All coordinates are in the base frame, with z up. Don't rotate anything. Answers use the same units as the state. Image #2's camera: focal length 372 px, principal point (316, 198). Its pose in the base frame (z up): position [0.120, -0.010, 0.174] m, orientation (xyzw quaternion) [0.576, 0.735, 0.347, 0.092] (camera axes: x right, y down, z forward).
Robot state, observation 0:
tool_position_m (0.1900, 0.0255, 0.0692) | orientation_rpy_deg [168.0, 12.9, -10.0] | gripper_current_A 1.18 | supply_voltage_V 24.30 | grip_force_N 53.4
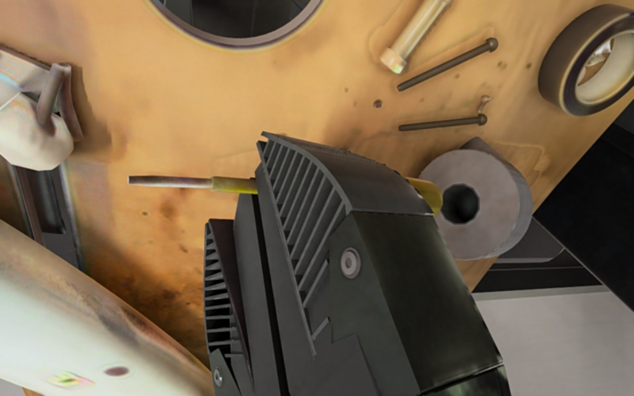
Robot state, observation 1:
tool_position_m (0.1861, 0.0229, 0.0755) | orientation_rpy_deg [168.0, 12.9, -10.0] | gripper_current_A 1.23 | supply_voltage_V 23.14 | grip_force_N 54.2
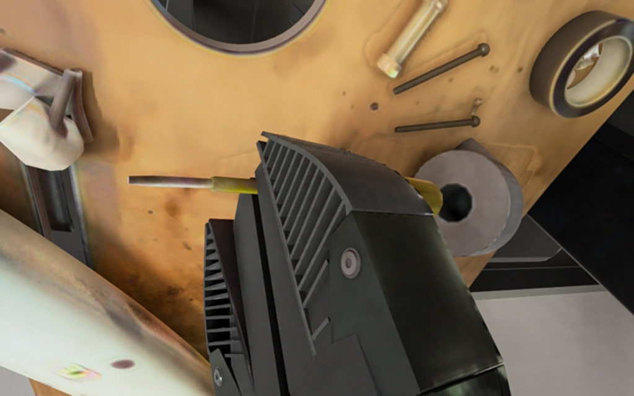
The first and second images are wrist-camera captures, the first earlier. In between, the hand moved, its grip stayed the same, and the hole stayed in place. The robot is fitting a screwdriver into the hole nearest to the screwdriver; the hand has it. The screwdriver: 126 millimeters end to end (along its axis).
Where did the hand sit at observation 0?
(0.1900, 0.0255, 0.0692)
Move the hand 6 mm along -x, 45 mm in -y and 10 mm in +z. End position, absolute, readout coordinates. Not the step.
(0.1801, -0.0221, 0.0855)
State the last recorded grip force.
54.2 N
